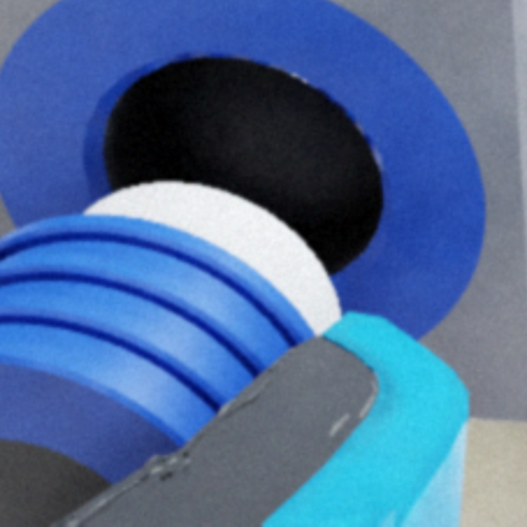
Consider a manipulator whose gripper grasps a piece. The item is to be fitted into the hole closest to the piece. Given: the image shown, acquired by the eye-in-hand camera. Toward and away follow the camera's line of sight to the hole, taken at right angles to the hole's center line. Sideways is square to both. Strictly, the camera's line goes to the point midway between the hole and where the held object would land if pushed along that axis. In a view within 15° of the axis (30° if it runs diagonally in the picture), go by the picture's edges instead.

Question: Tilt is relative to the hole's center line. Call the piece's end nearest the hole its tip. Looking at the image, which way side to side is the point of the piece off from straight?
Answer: Right
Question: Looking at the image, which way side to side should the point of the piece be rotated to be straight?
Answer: Left
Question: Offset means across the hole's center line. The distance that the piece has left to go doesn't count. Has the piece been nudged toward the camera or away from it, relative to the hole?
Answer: Away from it
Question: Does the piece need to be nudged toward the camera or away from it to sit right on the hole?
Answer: Toward it
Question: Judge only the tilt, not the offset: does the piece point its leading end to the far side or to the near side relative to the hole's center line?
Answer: far side
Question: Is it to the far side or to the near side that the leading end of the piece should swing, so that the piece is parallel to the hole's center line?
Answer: near side
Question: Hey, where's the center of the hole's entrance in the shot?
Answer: [238, 184]
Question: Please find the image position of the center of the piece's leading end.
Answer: [203, 301]
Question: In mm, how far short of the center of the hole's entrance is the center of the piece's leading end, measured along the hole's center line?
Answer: 15.3 mm
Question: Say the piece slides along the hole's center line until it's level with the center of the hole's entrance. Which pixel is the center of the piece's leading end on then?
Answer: [250, 221]
